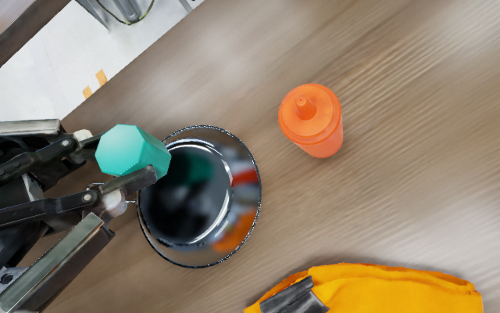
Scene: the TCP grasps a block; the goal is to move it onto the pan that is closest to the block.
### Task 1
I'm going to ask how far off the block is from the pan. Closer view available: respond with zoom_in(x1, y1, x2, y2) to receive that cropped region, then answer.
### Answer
zoom_in(30, 33, 310, 313)
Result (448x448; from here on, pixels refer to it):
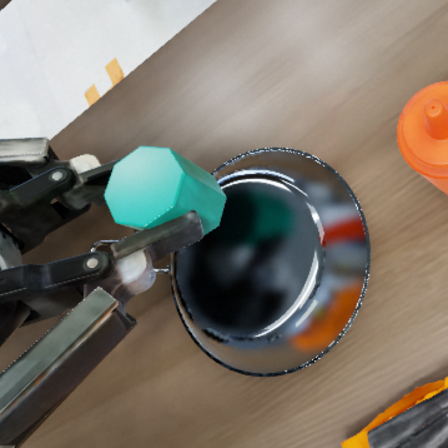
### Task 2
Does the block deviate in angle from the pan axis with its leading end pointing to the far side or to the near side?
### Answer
Far side
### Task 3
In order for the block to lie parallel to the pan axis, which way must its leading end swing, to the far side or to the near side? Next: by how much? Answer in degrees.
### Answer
Near side, 6.0 deg
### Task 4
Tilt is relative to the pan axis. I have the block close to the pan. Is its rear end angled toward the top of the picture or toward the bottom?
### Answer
Top
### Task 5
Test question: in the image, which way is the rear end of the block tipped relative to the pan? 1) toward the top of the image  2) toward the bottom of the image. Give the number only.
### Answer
1
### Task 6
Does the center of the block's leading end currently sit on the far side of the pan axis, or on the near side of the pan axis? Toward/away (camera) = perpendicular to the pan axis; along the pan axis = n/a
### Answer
Far side
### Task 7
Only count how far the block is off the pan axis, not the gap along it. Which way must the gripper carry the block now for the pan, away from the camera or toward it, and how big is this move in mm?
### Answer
Toward the camera, 23.0 mm.
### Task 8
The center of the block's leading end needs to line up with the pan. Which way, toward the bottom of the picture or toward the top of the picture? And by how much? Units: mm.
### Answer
Down, 21.4 mm
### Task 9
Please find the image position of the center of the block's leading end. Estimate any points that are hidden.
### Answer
(192, 207)
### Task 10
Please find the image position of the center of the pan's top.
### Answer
(240, 255)
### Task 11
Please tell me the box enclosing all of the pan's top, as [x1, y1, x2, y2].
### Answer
[173, 175, 315, 341]
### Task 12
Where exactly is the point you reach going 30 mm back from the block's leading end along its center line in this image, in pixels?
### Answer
(156, 191)
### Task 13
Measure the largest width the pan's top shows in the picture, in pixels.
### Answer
166 px
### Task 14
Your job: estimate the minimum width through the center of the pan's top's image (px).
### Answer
140 px
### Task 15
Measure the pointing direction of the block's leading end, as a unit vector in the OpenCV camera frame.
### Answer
[0.20, 0.27, 0.94]
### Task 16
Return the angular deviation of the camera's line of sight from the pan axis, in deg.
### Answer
33.3 deg
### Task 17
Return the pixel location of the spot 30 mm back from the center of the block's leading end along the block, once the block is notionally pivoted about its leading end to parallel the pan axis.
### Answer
(149, 197)
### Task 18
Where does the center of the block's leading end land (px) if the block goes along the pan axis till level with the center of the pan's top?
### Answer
(213, 212)
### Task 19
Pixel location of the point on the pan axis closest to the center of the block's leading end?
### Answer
(219, 253)
